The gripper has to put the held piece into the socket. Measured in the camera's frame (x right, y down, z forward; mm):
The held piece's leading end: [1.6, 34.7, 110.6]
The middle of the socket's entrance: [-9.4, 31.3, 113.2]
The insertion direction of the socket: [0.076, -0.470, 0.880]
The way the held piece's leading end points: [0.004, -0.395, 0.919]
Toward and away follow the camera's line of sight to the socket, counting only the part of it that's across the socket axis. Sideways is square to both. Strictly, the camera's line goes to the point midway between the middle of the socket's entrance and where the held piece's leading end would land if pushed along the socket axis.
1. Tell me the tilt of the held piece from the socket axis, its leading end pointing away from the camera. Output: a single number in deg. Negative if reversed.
5

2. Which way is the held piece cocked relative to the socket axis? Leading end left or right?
Left

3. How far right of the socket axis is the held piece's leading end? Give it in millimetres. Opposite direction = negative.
11.4
